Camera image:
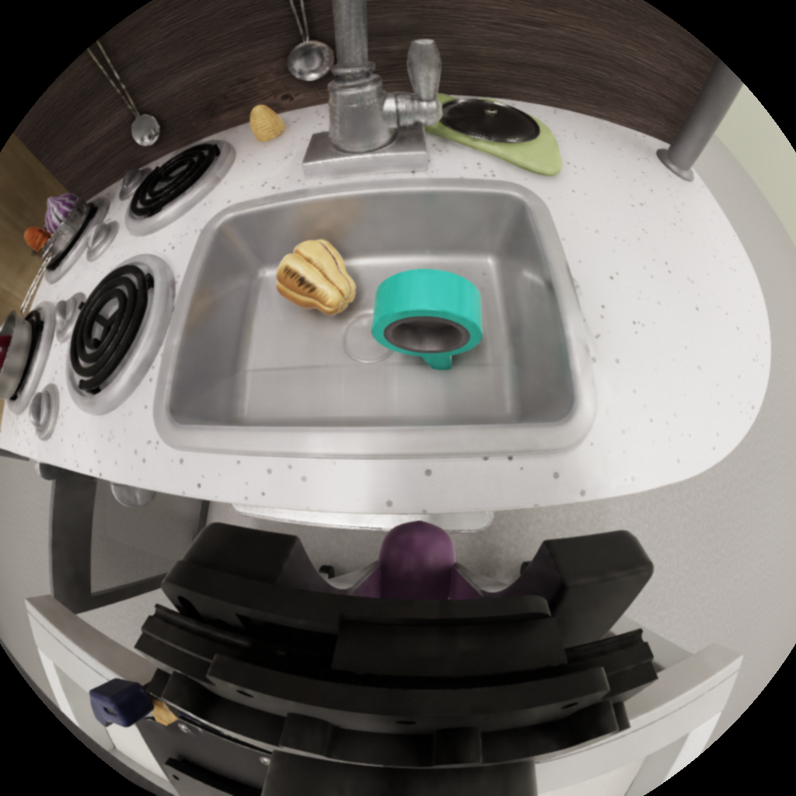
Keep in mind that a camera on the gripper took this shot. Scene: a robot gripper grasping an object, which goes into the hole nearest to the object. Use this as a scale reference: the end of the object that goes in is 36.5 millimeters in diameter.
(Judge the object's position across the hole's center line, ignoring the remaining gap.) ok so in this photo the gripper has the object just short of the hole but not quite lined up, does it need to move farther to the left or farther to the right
farther to the left
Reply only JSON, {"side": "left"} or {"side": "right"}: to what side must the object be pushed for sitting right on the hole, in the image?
{"side": "left"}
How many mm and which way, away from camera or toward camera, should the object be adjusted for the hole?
2 mm away from the camera.
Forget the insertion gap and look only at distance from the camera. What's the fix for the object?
Move it away from the camera.
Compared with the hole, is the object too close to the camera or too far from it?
Too close
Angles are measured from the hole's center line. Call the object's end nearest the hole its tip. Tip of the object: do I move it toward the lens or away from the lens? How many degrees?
Toward the lens, 2°
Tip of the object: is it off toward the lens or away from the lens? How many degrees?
Away from the lens, 2°
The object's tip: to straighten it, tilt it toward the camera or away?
Toward, by 2°.
